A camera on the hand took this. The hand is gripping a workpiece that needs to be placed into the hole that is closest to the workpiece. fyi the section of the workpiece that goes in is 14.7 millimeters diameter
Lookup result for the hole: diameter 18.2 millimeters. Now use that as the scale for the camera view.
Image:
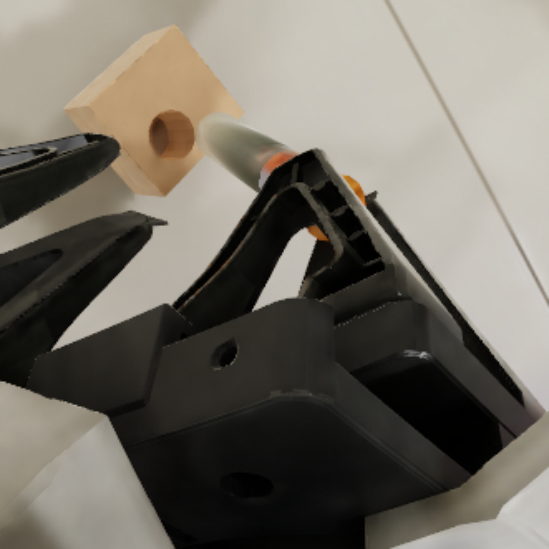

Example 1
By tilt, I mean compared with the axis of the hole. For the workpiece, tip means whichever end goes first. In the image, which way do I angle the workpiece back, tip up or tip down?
Tip down
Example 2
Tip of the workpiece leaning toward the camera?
No
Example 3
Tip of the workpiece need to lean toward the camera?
Yes
